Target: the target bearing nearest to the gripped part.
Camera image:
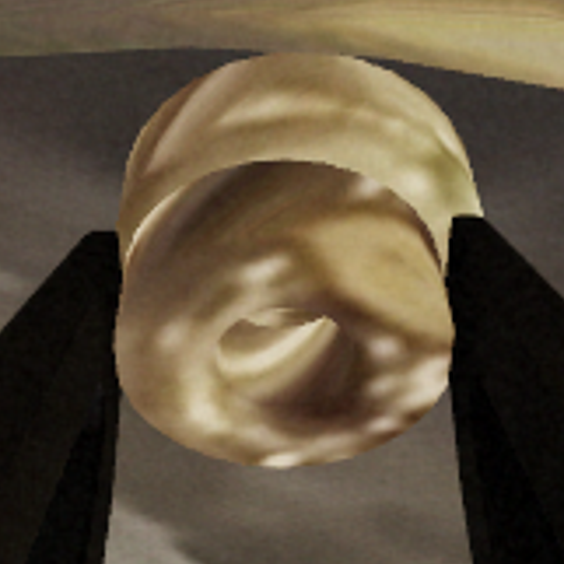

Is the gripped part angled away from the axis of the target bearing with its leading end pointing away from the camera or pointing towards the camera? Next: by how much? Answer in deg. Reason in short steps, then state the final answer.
Leading end at (283, 282)
10 mm back along its center line: (284, 358)
If it were straight, that would be at (285, 355)
The difference has a component of 2.9 px away from the camera
At about 7.28 px/mm, that's 2.9 / 7.28 = 0.4 mm
Its back end leans asin(0.4 / 10) = 2° that way, so its leading end points towards the camera
Answer: towards, 2 degrees
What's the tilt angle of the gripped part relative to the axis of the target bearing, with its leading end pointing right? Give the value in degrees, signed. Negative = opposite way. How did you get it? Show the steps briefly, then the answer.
Leading end at (283, 282)
10 mm back along its center line: (284, 358)
If it were straight, that would be at (285, 355)
The difference has a component of 1.2 px left
At about 10.08 px/mm, that's 1.2 / 10.08 = 0.1 mm
Its back end leans asin(0.1 / 10) = 1° that way, so its leading end points right
Answer: 1
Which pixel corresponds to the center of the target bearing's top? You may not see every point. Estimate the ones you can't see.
(300, 260)
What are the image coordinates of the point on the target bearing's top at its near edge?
(295, 104)
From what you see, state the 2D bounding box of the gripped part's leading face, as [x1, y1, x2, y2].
[125, 159, 440, 388]
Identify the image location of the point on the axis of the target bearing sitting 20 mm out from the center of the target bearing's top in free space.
(308, 415)
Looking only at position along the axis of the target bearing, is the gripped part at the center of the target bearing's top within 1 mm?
yes
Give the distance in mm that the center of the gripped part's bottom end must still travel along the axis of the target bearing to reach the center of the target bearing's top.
0.9 mm
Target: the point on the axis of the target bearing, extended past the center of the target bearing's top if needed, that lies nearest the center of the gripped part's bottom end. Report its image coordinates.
(301, 266)
